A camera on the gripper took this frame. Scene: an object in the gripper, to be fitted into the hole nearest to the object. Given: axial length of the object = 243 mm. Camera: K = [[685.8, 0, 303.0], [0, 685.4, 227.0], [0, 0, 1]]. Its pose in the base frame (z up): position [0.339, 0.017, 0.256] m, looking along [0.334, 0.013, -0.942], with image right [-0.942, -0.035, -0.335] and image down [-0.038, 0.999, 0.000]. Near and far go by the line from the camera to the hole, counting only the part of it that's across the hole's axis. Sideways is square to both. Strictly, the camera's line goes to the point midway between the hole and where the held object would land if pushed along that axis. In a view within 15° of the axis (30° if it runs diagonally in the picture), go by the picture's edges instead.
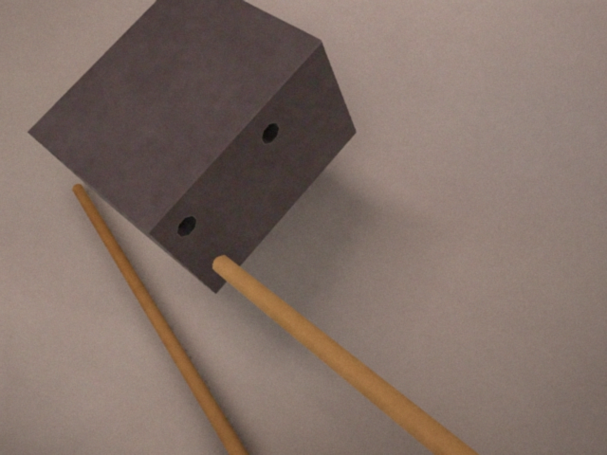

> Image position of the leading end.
(217, 260)
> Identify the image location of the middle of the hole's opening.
(187, 226)
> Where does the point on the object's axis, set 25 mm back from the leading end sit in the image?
(289, 319)
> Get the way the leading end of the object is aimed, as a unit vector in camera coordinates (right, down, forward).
[-0.72, -0.51, 0.47]
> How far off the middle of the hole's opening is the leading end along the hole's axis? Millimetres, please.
13.4 mm
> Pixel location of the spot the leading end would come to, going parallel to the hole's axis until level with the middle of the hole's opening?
(183, 233)
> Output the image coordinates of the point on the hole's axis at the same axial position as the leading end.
(221, 253)
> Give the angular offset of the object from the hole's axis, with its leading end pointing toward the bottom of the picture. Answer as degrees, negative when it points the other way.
0
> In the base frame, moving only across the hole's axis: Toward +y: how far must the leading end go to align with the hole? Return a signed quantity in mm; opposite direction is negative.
-1.8
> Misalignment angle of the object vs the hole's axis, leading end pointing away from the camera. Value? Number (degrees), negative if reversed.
-1
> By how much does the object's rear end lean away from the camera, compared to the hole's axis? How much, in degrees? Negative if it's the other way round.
1
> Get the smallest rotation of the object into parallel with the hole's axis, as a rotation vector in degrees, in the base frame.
[1, 1, 1]
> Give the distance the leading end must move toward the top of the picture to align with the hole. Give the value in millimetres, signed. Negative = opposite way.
2.0
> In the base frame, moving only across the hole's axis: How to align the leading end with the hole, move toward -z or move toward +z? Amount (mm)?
0.1 mm -z
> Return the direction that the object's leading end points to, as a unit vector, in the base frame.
[0.85, -0.48, -0.20]
